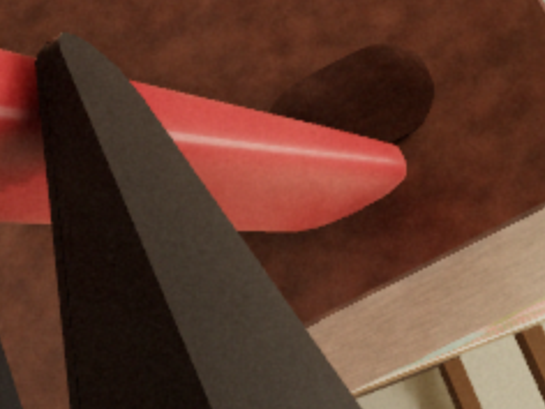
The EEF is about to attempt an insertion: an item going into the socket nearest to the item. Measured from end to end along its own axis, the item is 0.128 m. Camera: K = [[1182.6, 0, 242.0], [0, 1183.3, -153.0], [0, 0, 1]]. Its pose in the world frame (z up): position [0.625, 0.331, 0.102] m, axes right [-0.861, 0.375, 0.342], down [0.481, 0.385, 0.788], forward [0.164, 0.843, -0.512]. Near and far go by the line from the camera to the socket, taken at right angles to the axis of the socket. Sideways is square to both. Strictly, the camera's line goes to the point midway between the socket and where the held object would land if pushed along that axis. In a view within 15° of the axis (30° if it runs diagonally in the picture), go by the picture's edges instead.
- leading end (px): (360, 190)
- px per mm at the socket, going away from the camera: 8.7
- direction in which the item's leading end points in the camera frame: [0.42, 0.30, 0.86]
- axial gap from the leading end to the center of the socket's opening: 4 mm
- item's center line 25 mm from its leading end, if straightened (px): (275, 149)
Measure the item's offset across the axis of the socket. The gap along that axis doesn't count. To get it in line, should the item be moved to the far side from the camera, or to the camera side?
To the far side from the camera, 7 mm.
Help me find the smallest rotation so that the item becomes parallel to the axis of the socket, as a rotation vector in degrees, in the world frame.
[4, 0, -5]
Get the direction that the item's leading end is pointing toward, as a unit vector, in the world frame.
[-0.08, 0.99, -0.06]
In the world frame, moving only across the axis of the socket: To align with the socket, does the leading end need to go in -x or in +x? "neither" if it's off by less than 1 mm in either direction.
-x
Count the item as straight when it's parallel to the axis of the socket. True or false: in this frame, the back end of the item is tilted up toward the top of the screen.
False
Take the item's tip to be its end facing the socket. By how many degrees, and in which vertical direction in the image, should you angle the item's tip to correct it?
6° down
